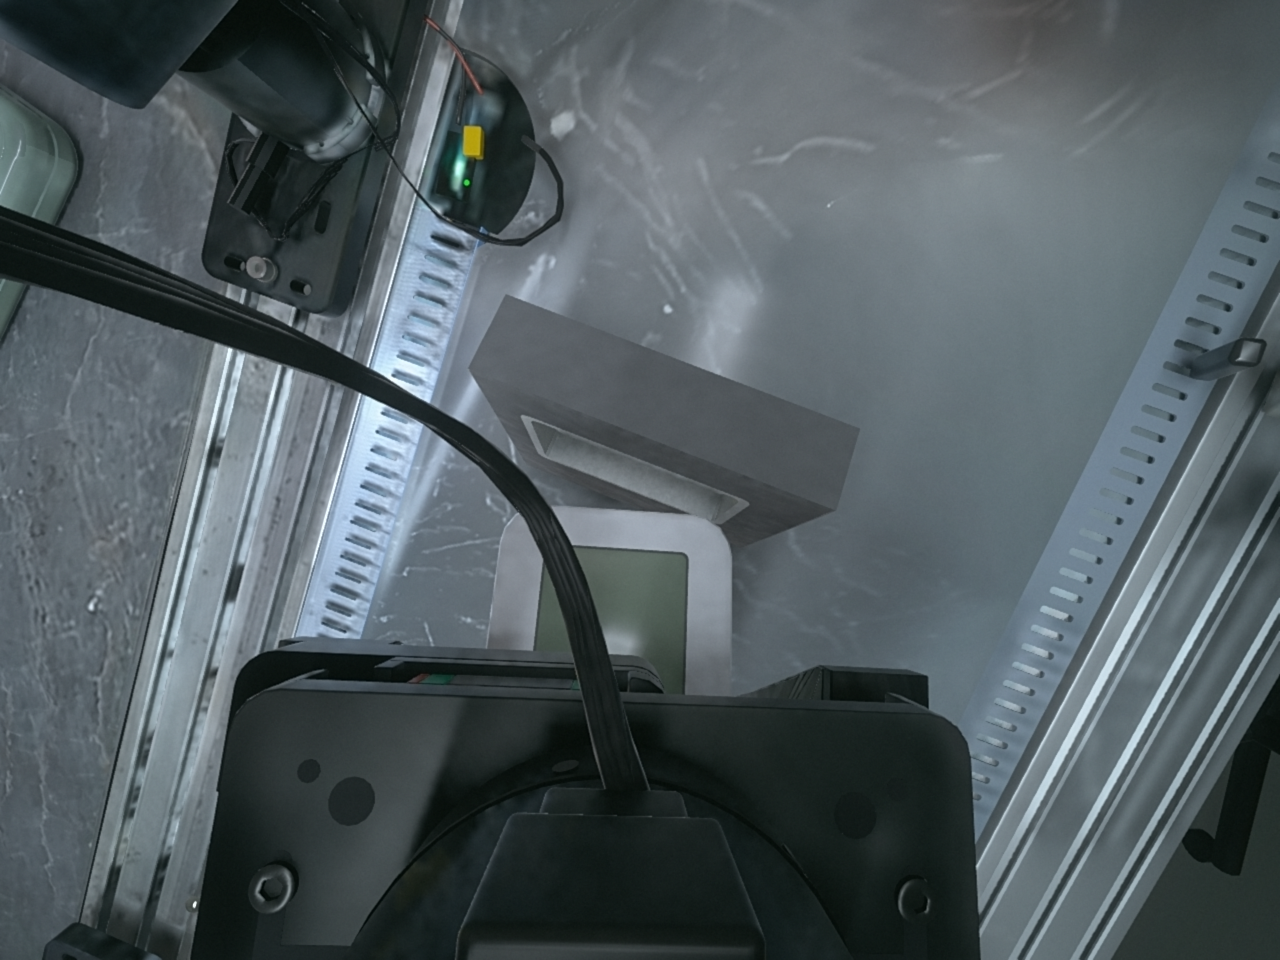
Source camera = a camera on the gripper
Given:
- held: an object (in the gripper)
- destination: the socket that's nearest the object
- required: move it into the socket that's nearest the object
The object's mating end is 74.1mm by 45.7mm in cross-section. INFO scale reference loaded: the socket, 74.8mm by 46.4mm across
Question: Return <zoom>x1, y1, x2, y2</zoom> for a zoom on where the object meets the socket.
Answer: <zoom>460, 310, 850, 700</zoom>
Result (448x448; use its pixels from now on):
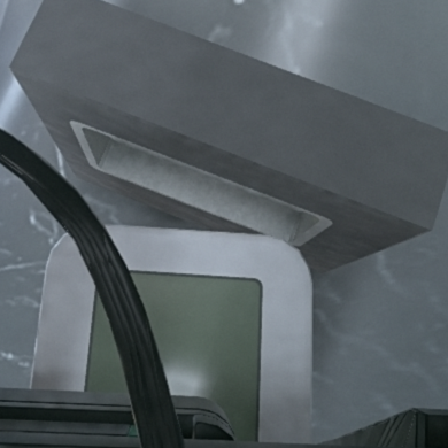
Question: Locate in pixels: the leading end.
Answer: (181, 243)
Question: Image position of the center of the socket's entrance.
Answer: (196, 190)
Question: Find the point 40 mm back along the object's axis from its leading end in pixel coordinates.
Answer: (172, 375)
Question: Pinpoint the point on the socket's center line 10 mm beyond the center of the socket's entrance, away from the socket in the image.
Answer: (185, 218)
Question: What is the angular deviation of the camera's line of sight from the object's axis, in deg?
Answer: 78 degrees
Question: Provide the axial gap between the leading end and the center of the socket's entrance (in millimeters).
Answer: 18.0 mm
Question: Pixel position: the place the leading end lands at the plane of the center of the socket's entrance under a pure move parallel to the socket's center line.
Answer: (202, 192)
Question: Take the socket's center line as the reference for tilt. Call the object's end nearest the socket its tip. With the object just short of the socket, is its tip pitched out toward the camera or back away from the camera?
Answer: Back away from the camera
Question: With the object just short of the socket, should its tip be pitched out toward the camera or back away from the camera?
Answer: Out toward the camera
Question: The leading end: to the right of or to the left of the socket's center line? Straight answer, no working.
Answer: Right
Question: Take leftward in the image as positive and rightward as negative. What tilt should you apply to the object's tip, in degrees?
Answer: -17°
